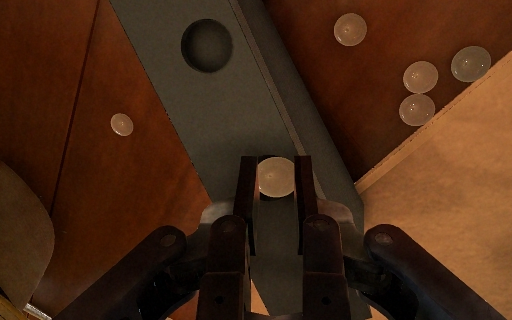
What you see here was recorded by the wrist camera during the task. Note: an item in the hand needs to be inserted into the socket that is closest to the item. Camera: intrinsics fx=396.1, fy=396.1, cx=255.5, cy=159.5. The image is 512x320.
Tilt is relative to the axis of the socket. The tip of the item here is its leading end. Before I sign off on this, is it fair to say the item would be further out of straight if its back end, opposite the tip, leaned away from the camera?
Yes

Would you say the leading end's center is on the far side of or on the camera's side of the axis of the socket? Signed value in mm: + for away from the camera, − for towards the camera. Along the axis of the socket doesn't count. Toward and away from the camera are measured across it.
-5.7

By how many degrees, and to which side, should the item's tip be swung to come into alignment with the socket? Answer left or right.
8.4 degrees, right

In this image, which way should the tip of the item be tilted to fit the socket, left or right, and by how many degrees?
Right, 8.4 degrees

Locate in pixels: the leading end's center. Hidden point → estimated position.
(276, 171)

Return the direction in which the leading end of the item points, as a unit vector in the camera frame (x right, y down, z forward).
[0.06, -0.59, 0.81]

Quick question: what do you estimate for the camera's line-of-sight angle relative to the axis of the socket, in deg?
18.3

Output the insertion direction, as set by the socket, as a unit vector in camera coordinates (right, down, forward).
[0.12, -0.26, 0.96]

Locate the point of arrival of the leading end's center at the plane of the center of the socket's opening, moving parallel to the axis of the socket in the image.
(277, 168)

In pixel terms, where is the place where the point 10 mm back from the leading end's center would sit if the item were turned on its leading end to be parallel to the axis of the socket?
(274, 178)
